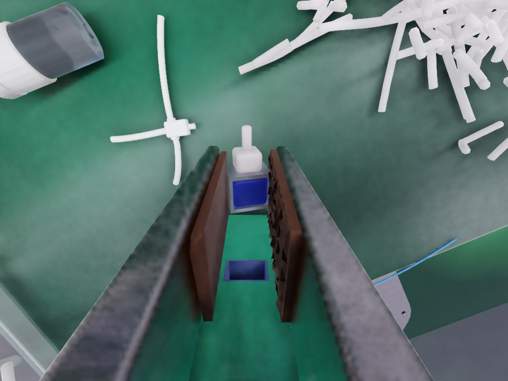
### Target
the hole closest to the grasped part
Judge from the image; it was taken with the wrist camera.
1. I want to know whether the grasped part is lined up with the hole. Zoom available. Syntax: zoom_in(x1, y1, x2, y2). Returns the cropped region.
zoom_in(120, 100, 390, 370)
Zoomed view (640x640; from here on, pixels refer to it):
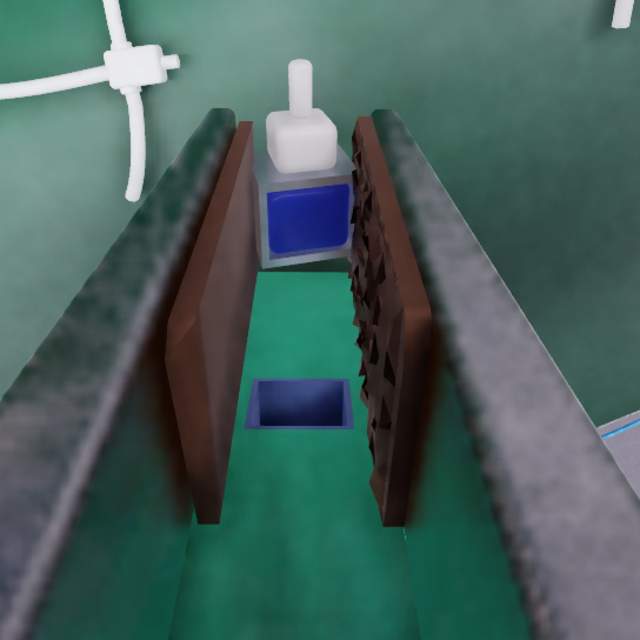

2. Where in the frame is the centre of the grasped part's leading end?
[301, 241]

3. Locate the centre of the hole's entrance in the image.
[300, 402]

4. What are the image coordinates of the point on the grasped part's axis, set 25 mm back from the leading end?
[300, 89]

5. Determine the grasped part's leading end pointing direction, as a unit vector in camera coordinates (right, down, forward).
[-0.01, 0.88, 0.48]

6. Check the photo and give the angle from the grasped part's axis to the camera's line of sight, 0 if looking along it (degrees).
58°

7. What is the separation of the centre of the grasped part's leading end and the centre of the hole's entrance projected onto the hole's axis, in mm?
28.7 mm

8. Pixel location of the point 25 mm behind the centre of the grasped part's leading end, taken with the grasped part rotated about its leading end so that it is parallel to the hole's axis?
[301, 83]

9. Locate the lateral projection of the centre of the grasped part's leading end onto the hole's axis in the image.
[299, 245]

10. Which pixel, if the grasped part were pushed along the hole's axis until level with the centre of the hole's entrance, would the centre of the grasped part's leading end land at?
[302, 395]

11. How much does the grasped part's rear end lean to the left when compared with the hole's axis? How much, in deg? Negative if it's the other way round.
0

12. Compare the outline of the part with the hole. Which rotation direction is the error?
Counterclockwise

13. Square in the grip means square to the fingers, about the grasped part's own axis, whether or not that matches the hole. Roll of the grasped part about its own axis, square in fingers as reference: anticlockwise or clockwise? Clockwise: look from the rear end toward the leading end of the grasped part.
anticlockwise

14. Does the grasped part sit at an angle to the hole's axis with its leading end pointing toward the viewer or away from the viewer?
away

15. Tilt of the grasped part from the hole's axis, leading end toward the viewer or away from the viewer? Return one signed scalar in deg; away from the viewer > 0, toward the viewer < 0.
+13

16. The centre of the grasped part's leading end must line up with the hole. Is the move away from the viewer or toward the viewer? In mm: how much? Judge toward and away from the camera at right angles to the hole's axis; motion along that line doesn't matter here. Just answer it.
toward, 1.8 mm

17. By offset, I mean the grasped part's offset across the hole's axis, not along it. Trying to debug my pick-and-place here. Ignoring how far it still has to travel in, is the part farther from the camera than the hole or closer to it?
Farther
